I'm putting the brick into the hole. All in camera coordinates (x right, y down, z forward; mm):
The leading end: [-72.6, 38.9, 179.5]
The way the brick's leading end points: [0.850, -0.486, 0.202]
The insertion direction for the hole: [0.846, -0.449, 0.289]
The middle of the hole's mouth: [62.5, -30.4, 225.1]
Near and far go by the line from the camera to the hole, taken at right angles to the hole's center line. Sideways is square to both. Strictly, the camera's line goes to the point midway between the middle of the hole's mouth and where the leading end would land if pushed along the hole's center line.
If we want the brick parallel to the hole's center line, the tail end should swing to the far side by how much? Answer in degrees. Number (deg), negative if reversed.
-5
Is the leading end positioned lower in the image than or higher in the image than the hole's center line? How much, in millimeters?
higher, 2.2 mm
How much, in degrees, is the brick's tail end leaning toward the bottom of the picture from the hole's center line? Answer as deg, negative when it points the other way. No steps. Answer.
2
